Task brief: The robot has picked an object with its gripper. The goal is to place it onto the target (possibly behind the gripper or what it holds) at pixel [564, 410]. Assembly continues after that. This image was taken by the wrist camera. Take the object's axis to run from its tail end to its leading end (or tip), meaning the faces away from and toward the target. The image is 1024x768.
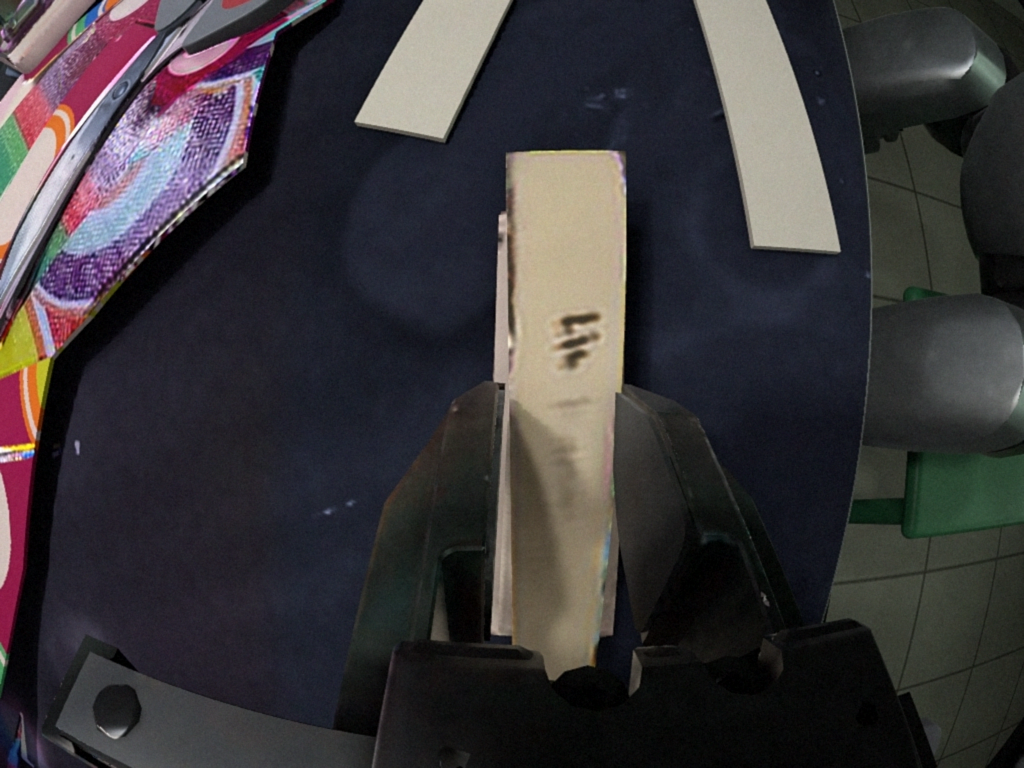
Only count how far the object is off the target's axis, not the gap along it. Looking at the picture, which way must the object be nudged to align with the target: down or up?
Up

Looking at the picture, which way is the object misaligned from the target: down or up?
Down

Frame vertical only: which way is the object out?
Toward the bottom

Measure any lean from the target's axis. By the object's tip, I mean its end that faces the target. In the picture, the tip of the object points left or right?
left

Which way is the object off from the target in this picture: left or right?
left

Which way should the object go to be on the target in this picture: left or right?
right

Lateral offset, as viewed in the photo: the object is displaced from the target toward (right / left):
Left
